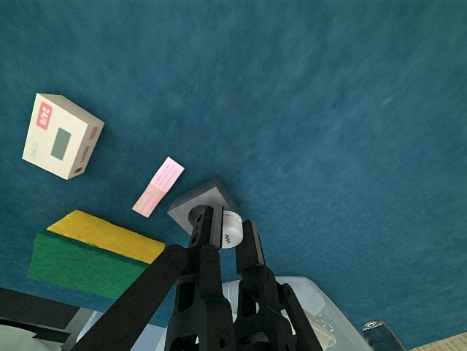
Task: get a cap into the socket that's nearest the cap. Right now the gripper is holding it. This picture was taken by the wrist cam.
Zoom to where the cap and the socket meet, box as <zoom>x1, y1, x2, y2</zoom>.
<zoom>150, 180, 280, 310</zoom>
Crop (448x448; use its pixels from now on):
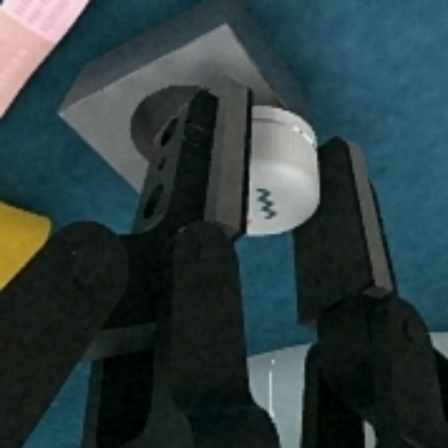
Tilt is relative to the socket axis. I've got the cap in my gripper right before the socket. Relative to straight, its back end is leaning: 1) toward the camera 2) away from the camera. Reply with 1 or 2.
2
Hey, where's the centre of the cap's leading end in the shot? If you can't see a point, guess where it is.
[258, 145]
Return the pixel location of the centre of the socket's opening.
[190, 132]
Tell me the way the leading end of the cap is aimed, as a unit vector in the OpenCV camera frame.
[-0.01, -0.56, 0.83]
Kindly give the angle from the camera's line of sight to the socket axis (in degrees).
43.3
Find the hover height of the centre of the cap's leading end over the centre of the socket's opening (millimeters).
5.6
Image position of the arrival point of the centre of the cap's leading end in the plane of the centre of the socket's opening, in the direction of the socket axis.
[258, 130]
